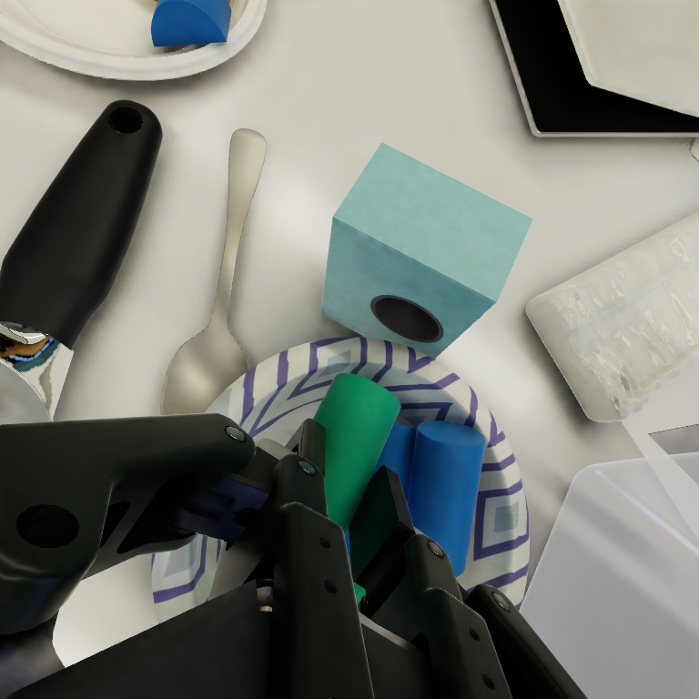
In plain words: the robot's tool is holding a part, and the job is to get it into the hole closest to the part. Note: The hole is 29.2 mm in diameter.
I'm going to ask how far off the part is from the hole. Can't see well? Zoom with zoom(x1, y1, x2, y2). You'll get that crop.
zoom(230, 240, 540, 550)
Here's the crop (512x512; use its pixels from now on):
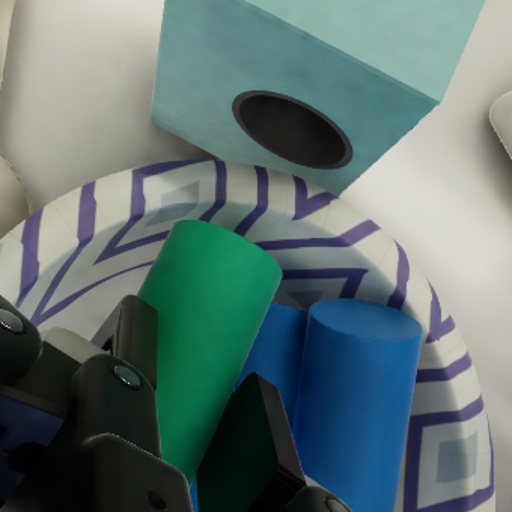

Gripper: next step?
Swing the part's tail end 3° away from the camera, pivoting on its leading end. Then guide it straight in.

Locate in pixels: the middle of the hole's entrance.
[290, 132]

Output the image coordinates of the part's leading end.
[227, 251]

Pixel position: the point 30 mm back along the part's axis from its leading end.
[170, 368]

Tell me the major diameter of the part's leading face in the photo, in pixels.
120 px

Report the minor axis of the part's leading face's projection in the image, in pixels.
38 px

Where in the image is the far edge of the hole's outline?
[279, 153]

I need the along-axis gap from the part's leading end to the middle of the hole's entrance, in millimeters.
35.2 mm

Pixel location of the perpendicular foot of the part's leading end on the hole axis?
[228, 251]

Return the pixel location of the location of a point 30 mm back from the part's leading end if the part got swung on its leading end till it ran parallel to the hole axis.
[166, 367]

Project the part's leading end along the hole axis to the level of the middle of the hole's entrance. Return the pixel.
[289, 131]
